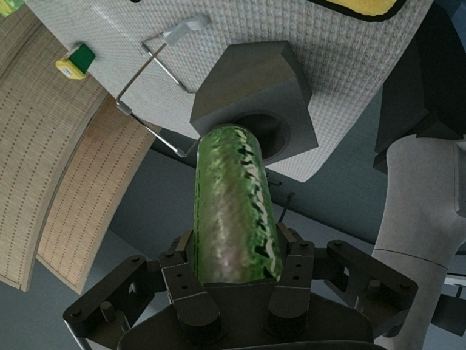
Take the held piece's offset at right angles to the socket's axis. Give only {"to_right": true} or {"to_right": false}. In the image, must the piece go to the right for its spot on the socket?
{"to_right": true}

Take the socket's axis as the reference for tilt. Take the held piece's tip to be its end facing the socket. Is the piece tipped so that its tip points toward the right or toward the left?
Its tip points toward the left.
